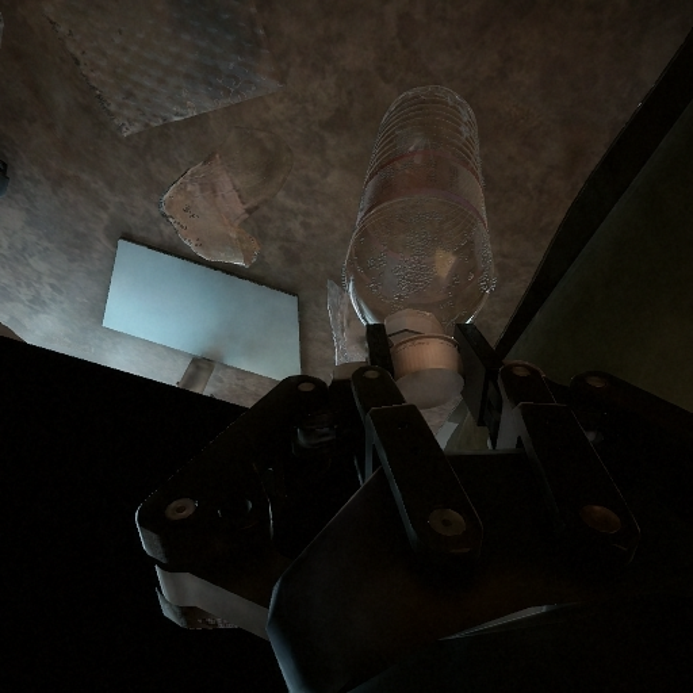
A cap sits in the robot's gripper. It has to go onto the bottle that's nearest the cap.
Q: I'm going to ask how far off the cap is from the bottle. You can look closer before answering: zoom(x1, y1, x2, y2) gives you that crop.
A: zoom(350, 250, 520, 420)
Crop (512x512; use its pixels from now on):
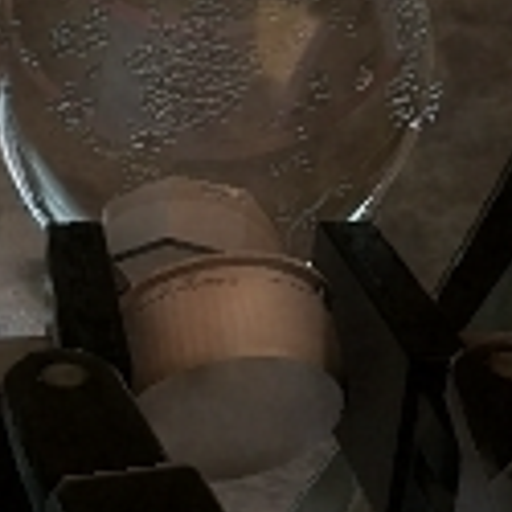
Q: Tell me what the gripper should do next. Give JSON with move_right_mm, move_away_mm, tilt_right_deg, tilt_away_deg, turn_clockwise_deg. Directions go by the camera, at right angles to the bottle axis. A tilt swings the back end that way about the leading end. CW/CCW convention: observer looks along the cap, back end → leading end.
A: {"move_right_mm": -4.4, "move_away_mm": 2.9, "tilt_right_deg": -14, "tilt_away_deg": -4, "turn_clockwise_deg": 0}
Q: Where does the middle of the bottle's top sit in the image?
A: (177, 306)
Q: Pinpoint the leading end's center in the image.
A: (211, 328)
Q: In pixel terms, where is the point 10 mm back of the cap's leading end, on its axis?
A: (227, 396)
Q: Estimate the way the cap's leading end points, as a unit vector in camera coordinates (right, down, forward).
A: [-0.09, -0.78, 0.62]
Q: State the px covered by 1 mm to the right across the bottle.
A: 7.9
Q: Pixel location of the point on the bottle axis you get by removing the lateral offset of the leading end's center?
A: (174, 340)
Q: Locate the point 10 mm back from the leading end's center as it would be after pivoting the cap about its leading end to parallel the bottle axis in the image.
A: (206, 393)
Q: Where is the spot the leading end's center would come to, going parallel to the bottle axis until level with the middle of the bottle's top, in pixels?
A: (213, 293)
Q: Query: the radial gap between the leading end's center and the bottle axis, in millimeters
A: 5.3
